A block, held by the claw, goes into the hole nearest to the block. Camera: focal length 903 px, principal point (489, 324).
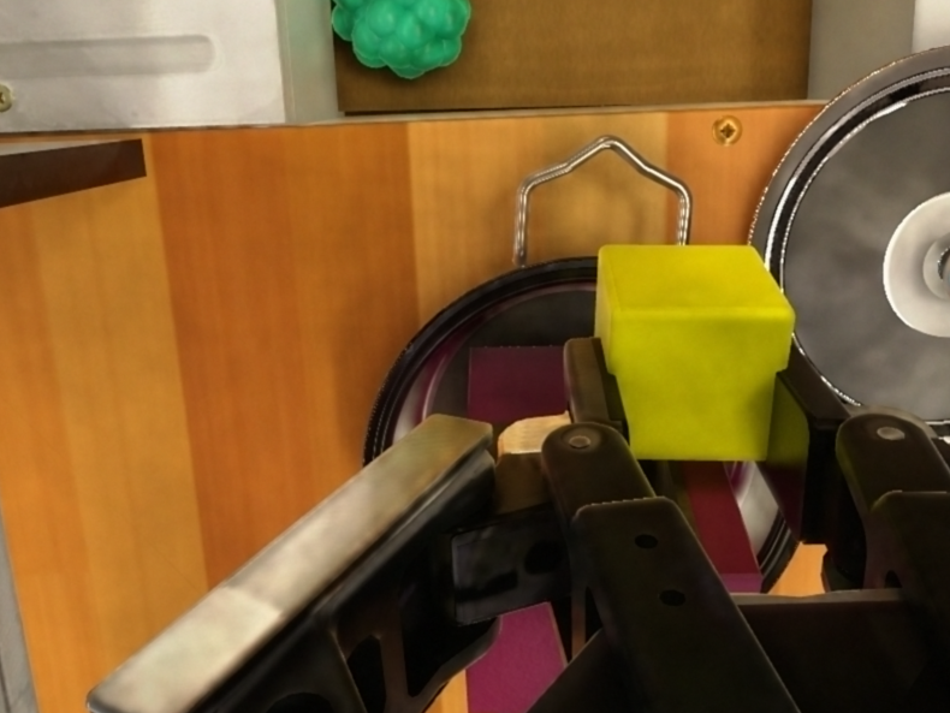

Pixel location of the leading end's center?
(675, 417)
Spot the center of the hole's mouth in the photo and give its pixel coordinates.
(586, 481)
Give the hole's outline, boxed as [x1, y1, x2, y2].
[500, 426, 688, 546]
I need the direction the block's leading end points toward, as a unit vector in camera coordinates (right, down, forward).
[0.01, 0.90, 0.45]
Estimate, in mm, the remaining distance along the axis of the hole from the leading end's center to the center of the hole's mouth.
9.1 mm
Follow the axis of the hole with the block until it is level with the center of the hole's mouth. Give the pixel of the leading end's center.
(671, 455)
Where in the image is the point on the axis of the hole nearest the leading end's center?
(587, 443)
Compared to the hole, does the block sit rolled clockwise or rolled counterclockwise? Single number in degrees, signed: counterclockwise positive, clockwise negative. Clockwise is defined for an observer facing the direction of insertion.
-1
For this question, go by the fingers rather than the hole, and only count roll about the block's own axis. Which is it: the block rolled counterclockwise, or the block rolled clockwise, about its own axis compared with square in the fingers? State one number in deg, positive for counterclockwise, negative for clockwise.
-1
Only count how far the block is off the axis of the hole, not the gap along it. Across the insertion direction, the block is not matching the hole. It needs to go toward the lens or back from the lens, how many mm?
Toward the lens, 9.9 mm.
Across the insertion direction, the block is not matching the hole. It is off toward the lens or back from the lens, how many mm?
Back from the lens, 9.9 mm.
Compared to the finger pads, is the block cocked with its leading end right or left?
Left
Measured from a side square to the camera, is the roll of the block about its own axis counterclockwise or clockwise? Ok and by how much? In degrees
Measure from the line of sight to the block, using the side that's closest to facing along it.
Counterclockwise, 12°
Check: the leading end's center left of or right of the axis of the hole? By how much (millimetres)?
Right, 15.5 mm
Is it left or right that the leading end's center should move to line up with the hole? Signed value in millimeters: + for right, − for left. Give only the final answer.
-15.5
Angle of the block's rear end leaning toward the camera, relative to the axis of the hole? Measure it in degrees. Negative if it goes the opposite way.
-5
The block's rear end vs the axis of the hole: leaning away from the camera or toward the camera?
Away
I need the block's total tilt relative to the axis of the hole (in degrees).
5°
